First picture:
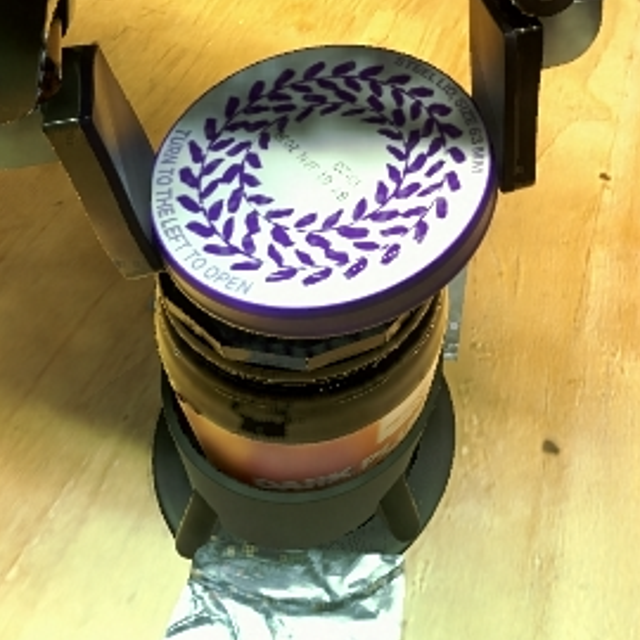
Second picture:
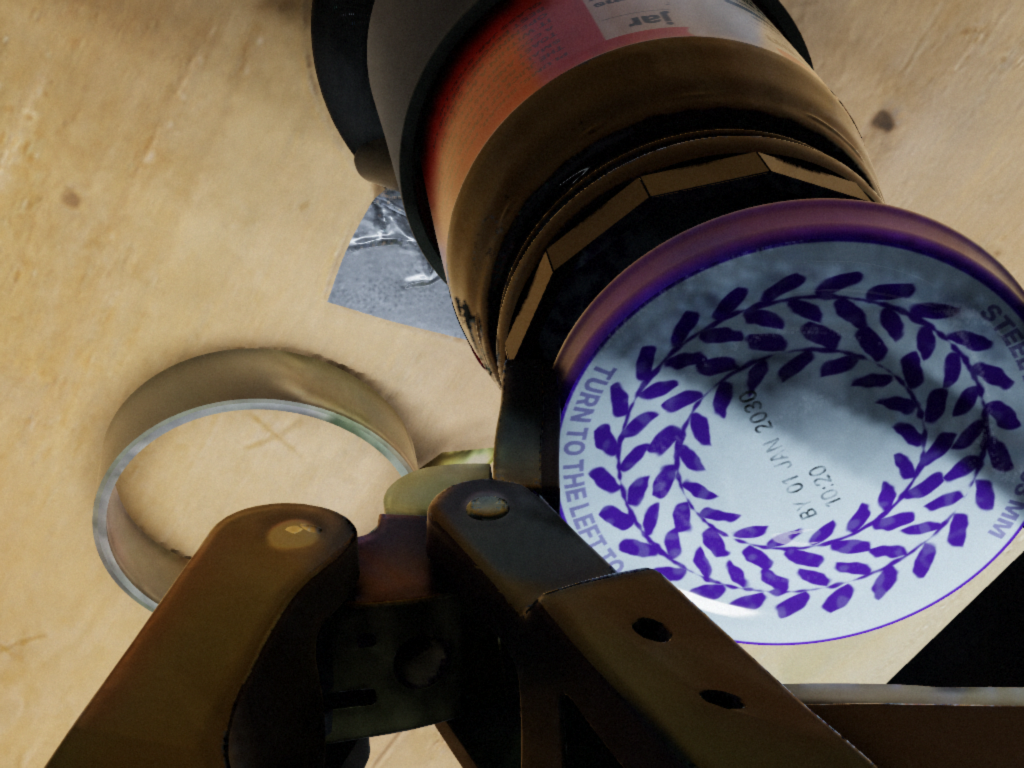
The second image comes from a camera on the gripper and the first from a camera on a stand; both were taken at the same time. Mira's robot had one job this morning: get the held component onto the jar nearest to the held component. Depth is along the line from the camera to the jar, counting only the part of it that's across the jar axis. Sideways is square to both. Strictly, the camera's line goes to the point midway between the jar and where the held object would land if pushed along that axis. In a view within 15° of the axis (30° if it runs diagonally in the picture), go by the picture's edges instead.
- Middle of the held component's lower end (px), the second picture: (791, 428)
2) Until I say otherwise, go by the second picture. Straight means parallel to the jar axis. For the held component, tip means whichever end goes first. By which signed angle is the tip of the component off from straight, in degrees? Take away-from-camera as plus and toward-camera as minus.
+7°
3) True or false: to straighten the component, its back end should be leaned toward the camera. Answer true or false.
false
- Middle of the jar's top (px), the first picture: (303, 221)
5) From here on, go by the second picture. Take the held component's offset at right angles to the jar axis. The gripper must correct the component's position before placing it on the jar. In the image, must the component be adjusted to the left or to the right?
To the left
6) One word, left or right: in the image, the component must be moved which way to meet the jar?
left
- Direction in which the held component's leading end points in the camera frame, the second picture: [0.01, -0.54, 0.84]
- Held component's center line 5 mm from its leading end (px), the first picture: (325, 165)
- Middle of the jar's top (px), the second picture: (722, 368)
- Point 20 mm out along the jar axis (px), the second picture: (767, 457)
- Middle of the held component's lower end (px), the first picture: (330, 181)
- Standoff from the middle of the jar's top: 14 mm
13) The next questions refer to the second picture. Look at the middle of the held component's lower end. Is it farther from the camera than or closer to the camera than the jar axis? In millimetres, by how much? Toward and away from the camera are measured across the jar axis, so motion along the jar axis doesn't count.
Farther, 3 mm
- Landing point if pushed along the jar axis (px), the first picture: (330, 220)
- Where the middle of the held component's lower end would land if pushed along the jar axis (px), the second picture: (759, 368)
